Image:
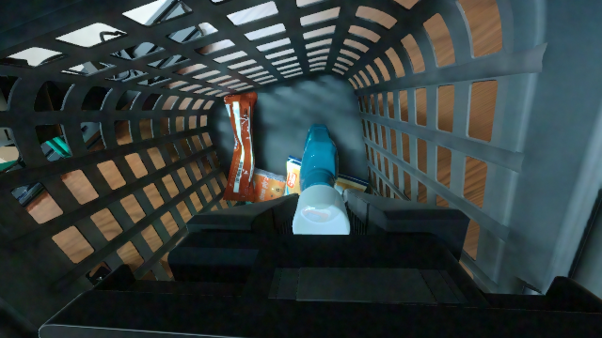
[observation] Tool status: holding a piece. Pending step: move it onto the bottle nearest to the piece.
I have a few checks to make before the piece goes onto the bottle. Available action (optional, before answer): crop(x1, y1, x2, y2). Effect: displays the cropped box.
crop(260, 140, 360, 240)
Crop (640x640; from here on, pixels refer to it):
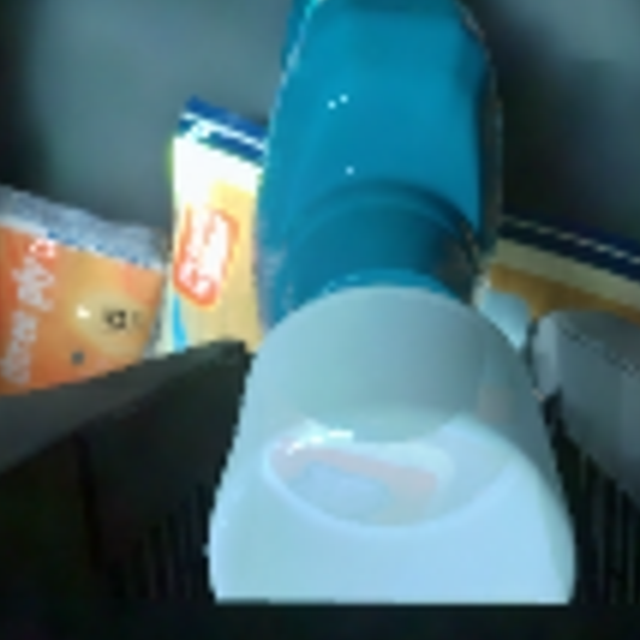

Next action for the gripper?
Move the piece 5.1 mm away from the viewer. Then guide it straight on.

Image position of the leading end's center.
(386, 415)

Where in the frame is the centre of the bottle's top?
(383, 362)

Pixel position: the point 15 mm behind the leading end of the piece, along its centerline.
(388, 497)

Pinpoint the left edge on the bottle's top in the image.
(282, 366)

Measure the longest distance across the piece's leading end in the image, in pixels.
300

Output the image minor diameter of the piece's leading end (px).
256

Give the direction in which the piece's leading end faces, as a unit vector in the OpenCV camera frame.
[0.08, -0.37, 0.93]

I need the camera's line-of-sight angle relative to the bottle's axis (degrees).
30

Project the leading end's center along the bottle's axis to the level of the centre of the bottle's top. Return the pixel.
(381, 327)
